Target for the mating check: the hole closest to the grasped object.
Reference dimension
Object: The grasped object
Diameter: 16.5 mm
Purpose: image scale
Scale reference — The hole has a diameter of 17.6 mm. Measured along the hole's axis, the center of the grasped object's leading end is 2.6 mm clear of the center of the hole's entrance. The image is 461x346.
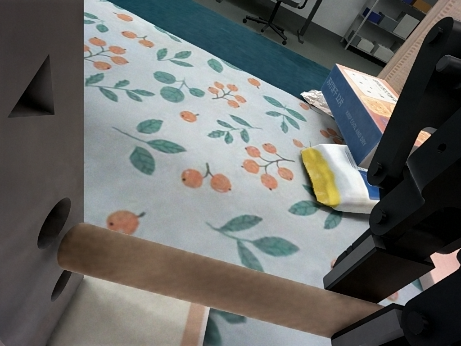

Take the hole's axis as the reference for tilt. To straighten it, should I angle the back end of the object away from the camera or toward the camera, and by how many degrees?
Away from the camera, 4 degrees

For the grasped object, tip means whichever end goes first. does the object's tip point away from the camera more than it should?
yes

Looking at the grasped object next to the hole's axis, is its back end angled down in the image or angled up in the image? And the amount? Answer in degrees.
up, 2 degrees

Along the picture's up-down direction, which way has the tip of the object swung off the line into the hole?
Downward

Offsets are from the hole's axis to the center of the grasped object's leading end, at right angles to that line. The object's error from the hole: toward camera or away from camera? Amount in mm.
Away from camera, 8.9 mm.

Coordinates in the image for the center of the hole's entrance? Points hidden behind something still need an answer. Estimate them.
[55, 222]

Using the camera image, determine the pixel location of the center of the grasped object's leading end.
[63, 242]

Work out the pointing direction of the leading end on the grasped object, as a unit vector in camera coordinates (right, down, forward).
[-0.95, -0.30, -0.10]

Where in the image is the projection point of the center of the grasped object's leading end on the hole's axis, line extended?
[63, 225]

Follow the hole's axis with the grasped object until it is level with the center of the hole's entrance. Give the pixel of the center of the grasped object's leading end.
[56, 240]

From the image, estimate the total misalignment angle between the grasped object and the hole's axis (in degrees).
5 degrees
